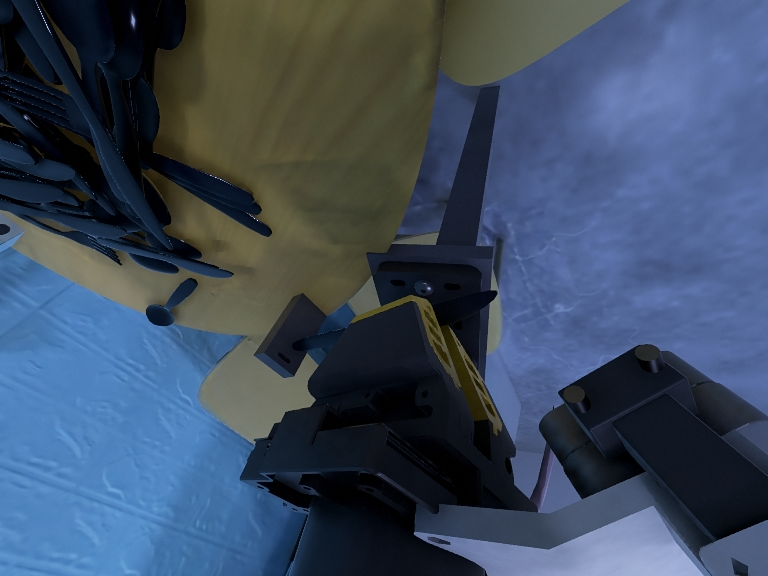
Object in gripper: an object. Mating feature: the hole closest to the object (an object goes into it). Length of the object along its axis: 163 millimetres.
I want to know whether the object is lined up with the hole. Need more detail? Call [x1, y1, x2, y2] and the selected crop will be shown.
[250, 310, 350, 410]
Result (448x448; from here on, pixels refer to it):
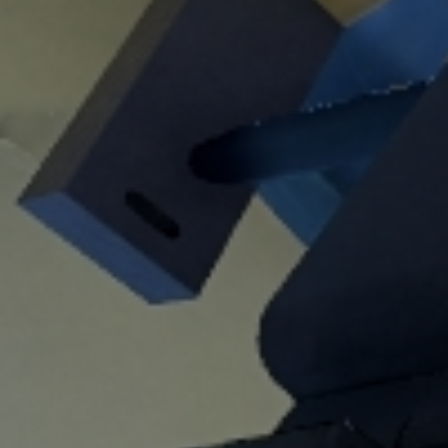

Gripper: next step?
Move the object 5.9 mm toward the bottom of the picture and 8.7 mm toward the viewer. Then guide it straight in.
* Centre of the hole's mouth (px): (152, 215)
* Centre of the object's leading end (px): (198, 169)
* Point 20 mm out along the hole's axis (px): (224, 200)
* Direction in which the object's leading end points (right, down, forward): [-0.77, 0.25, 0.59]
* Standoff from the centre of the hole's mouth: 2.3 mm
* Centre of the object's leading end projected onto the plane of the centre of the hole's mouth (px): (190, 171)
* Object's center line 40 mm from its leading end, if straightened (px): (350, 134)
